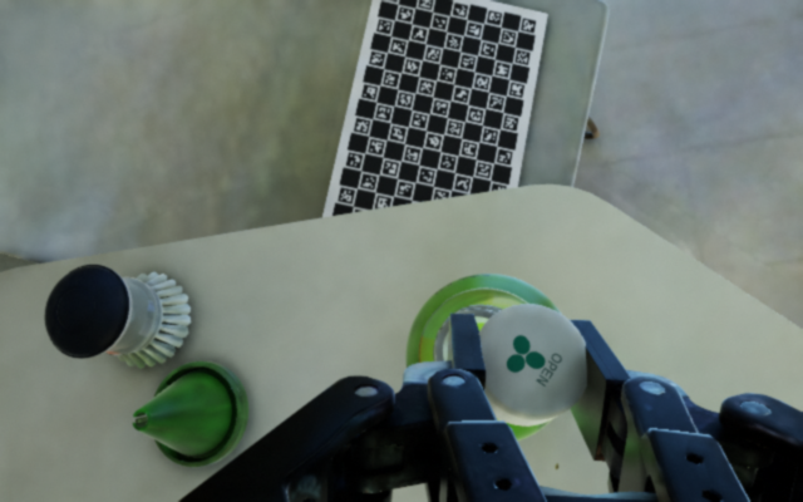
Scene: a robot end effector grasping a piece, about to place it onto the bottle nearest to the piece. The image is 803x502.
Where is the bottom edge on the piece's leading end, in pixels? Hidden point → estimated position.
(524,426)
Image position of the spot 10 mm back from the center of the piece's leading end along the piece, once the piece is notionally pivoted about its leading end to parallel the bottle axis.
(520,370)
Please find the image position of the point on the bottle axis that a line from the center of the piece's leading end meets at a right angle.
(474,350)
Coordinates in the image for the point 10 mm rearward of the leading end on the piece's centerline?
(527,364)
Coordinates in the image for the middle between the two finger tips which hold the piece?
(517,348)
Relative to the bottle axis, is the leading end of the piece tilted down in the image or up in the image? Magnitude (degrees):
10 deg down
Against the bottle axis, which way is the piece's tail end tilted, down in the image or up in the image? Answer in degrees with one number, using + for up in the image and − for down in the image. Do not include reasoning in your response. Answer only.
+10
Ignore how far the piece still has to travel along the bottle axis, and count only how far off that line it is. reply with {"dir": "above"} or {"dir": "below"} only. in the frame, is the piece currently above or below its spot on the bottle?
{"dir": "below"}
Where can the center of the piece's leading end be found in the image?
(520,371)
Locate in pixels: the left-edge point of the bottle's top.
(435,351)
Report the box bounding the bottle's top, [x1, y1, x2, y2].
[436, 310, 518, 393]
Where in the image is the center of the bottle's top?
(476,350)
